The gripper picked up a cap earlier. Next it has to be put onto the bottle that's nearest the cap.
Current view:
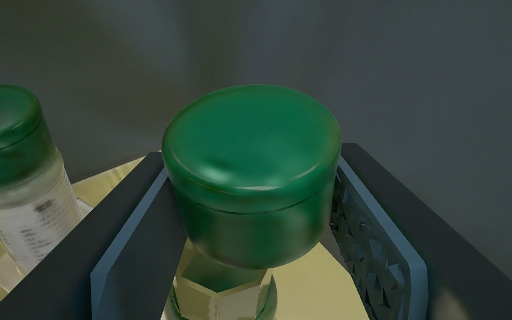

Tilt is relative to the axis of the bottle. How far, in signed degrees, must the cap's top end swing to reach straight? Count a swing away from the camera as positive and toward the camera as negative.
-2°
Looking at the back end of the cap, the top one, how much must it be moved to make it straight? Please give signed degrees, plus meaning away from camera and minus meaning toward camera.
-2°
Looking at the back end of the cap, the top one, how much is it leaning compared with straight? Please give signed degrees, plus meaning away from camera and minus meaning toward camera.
+2°
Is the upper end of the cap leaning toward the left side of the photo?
Yes
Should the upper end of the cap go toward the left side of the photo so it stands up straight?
No
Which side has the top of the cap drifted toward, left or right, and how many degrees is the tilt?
Left, 7°
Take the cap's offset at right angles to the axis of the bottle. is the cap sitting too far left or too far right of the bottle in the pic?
too far right
